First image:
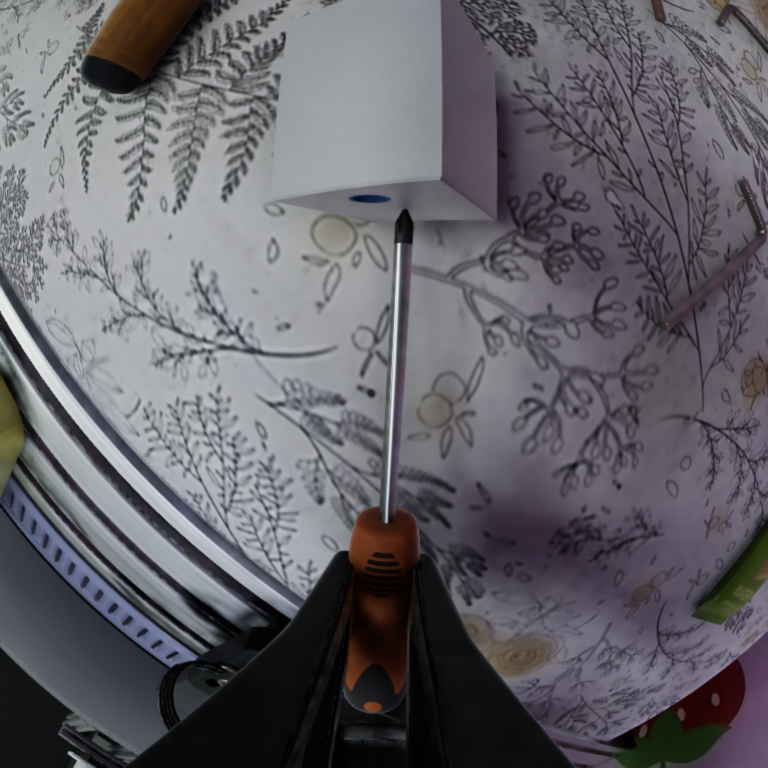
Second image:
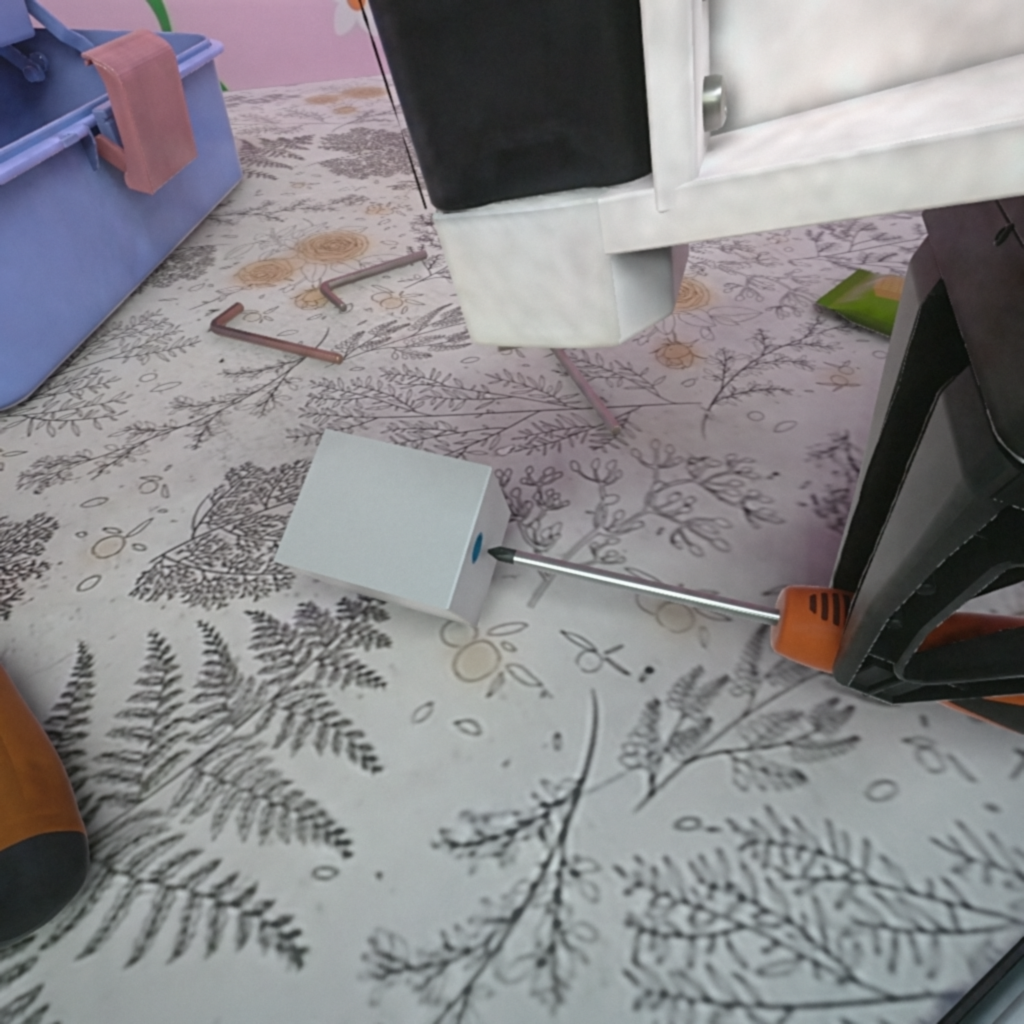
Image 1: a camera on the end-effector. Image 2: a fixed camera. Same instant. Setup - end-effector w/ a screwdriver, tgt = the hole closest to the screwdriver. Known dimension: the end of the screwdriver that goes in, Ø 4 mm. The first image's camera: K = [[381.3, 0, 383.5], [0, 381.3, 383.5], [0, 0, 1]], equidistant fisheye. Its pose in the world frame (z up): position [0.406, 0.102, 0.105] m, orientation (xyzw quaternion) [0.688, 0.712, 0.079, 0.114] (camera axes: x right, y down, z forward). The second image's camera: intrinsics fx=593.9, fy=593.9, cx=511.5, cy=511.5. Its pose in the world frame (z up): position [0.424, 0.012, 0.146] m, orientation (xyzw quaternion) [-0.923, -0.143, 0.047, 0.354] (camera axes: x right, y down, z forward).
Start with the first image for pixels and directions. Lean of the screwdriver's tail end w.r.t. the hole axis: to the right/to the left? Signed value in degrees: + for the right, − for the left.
-1
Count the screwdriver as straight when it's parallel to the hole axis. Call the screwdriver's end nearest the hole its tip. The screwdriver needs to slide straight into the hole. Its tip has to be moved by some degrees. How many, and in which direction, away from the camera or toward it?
4 degrees, toward the camera.
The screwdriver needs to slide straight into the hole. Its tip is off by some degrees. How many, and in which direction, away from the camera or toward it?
4 degrees, away from the camera.
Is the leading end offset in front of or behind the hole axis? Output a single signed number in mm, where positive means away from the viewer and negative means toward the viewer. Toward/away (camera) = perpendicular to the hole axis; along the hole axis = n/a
+9
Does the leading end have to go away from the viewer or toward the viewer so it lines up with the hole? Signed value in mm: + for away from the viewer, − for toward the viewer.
-9
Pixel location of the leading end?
x=405, y=209
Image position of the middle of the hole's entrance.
x=369, y=199
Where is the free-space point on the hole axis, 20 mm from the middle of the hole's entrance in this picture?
x=366, y=301
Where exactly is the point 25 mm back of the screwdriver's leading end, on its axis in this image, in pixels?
x=398, y=325
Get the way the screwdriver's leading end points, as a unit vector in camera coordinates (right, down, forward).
[0.05, -0.98, -0.21]
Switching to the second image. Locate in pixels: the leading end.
x=487, y=550
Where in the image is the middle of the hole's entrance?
x=477, y=547
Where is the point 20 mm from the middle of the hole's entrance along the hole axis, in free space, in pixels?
x=556, y=568
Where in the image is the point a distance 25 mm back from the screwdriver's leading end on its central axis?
x=580, y=572
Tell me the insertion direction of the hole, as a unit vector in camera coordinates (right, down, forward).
[-0.95, -0.23, 0.19]
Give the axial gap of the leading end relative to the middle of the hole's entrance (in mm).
0
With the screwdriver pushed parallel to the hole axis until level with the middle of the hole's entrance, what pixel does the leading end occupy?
x=486, y=550
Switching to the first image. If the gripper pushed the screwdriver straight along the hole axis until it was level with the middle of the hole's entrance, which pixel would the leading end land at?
x=405, y=208
